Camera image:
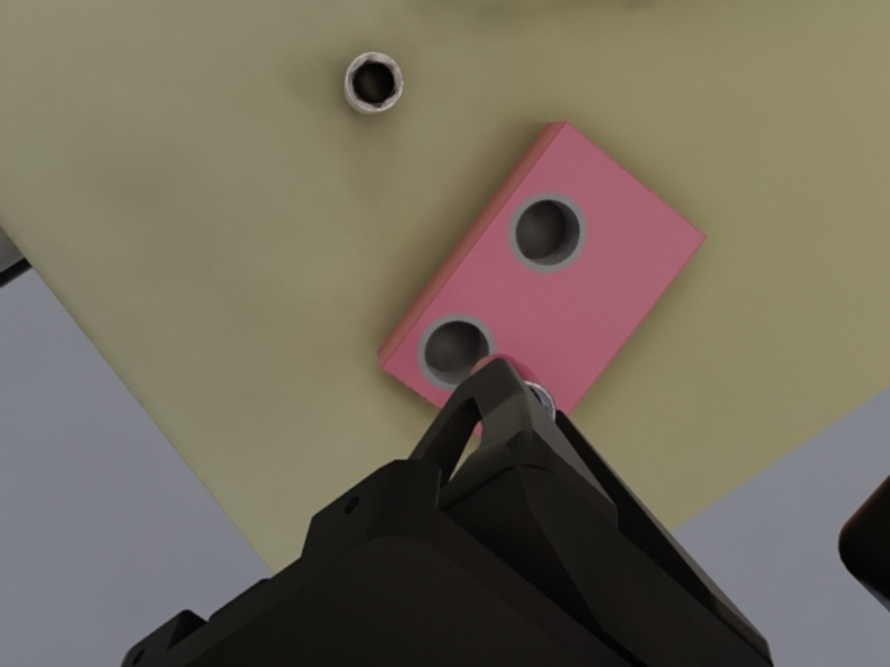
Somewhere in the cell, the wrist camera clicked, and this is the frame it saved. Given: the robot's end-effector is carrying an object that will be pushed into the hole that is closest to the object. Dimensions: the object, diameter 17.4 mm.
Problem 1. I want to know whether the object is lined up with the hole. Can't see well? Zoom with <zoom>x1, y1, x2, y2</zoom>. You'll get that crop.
<zoom>390, 280, 560, 450</zoom>
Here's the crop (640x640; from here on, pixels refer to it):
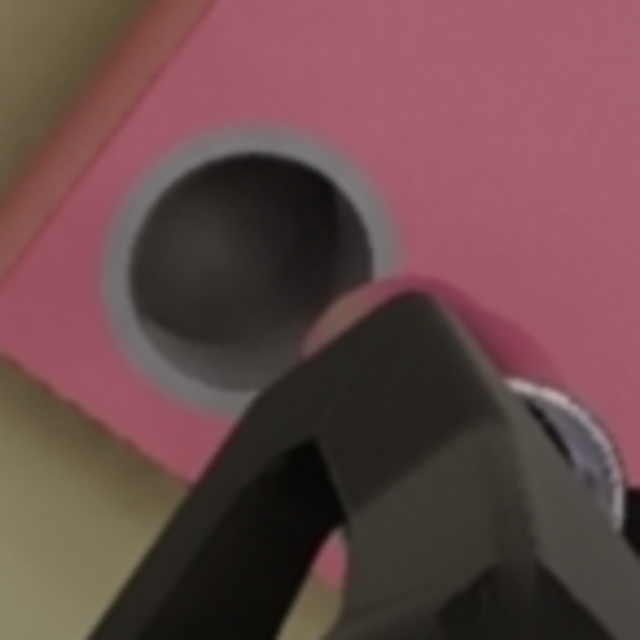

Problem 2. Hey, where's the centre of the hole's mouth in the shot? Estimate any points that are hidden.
(251, 273)

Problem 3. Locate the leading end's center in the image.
(401, 375)

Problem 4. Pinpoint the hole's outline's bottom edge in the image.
(251, 392)

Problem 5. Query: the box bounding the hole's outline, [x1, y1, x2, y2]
[129, 153, 373, 391]

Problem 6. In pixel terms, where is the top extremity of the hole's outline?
(251, 152)

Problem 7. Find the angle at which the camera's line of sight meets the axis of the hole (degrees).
15°

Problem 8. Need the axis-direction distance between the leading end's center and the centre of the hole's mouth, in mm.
25 mm

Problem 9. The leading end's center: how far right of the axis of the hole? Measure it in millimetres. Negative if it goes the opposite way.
+6

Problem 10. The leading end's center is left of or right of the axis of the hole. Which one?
right

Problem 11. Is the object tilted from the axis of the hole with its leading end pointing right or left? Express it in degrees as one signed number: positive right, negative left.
-1

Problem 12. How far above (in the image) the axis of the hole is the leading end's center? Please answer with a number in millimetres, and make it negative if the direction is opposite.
-2

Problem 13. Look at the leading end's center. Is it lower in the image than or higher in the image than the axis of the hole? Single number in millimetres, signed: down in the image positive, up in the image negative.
+2
